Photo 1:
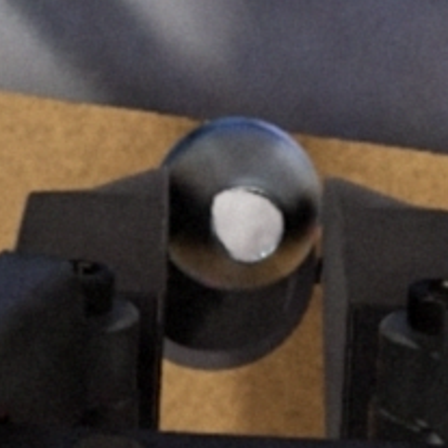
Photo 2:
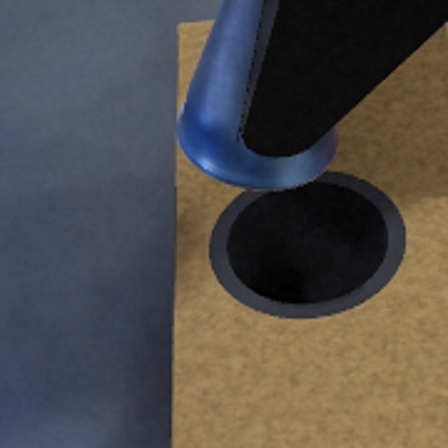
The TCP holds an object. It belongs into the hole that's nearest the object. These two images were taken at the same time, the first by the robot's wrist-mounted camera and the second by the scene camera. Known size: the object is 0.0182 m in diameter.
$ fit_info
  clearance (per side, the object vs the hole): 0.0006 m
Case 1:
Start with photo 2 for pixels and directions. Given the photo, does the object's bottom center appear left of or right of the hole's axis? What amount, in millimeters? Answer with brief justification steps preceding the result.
Bottom at [257, 134], hole at [307, 240]
Gap along the axis ≈ 16.8 mm
Pushed straight in, it lands at [272, 233]
Its miss has a component of 33.9 px left
Scale that way ≈ 8.31 px/mm
Offset = 33.9 / 8.31 = 4.1 mm
Answer: left, 4.1 mm
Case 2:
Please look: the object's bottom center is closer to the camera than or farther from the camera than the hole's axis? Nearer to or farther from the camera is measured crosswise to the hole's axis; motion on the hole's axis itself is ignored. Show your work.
Bottom at [257, 134], hole at [307, 240]
Gap along the axis ≈ 16.8 mm
Pushed straight in, it lands at [272, 233]
Its miss has a component of 11.5 px farther from the camera
Scale that way ≈ 6.19 px/mm
Offset = 11.5 / 6.19 = 1.9 mm
Answer: farther
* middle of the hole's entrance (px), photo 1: [211, 263]
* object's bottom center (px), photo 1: [236, 203]
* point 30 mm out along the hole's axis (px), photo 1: [220, 220]
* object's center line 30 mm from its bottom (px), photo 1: [247, 224]
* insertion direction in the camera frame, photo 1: [-0.01, 0.35, 0.94]
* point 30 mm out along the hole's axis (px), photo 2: [283, 51]
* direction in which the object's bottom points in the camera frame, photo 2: [-0.14, 0.74, 0.66]
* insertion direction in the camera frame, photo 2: [0.08, 0.72, 0.69]
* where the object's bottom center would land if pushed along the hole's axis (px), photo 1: [230, 228]
